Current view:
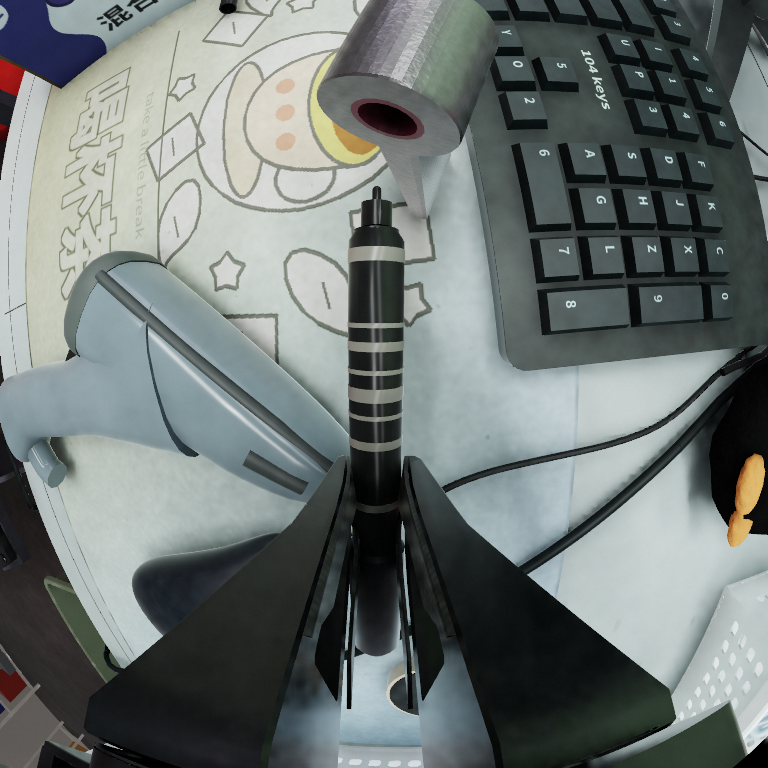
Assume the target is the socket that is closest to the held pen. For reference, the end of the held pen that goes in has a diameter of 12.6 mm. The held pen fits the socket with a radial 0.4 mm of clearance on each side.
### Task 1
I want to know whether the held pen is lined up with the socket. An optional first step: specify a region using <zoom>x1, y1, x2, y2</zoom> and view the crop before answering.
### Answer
<zoom>150, 0, 470, 320</zoom>
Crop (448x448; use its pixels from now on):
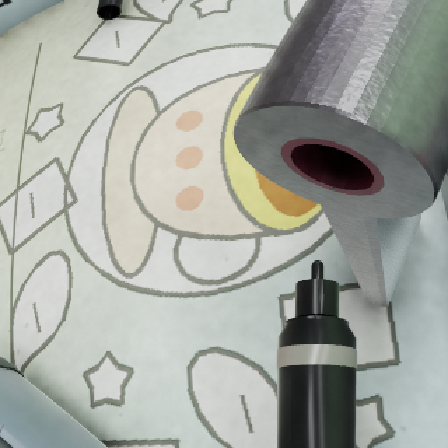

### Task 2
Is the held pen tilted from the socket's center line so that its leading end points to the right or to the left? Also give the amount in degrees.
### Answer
Left, 19 deg

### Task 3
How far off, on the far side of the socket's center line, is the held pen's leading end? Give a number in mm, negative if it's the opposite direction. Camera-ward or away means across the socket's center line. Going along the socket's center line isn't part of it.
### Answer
7

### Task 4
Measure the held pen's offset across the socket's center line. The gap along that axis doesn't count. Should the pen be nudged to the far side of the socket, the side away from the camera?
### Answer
No
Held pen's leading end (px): (317, 260)
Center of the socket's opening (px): (332, 168)
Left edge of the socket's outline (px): (290, 153)
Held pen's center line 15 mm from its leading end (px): (316, 349)
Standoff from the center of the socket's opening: 13 mm
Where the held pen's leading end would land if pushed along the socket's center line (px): (345, 193)
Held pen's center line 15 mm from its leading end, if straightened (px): (284, 344)
